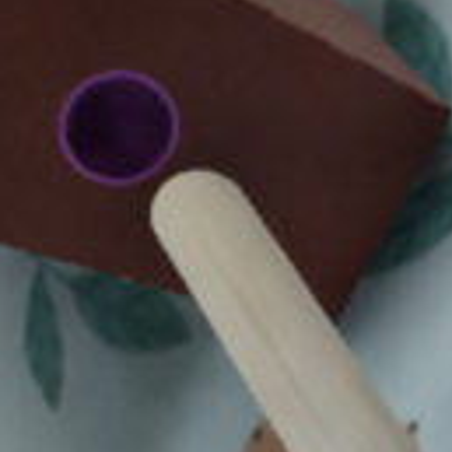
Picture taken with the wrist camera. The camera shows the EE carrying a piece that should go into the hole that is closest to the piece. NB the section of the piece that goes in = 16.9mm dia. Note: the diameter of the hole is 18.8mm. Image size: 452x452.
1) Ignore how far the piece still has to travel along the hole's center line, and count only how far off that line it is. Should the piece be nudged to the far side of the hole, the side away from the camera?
No
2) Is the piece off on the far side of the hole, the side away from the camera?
Yes
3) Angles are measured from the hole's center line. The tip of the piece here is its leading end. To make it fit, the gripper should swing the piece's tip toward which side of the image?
Left
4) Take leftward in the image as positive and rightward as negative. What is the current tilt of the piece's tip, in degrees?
-5°
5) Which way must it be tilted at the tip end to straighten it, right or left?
left
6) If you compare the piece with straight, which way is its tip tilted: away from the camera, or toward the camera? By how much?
Away from the camera, 9 degrees
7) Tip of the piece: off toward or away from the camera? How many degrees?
Away, 9°
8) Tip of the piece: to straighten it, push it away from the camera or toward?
Toward
